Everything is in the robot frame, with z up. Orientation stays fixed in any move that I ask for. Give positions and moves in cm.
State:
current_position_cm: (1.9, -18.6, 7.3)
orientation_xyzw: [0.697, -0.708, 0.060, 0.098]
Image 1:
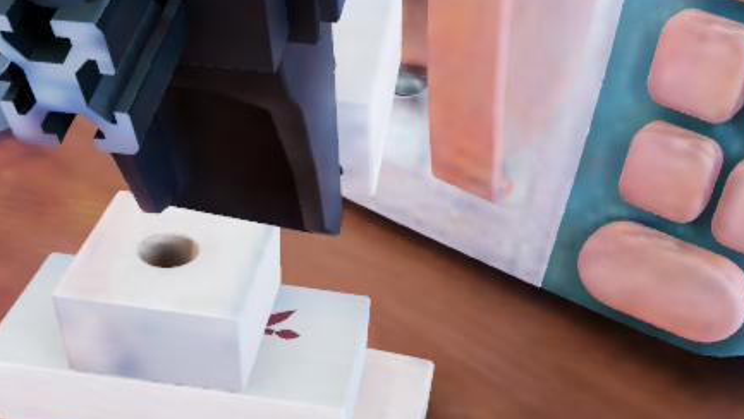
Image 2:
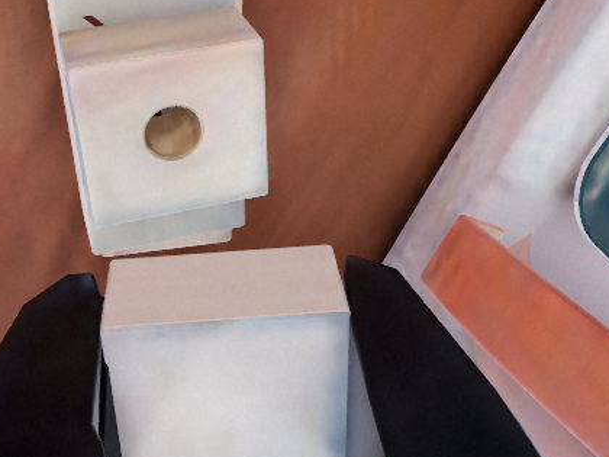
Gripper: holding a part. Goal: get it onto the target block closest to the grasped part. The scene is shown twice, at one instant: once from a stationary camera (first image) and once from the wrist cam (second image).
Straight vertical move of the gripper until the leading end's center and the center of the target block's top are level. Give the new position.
(1.9, -18.6, 4.6)
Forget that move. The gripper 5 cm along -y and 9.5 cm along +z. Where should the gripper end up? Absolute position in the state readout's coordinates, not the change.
(1.9, -23.6, 16.8)
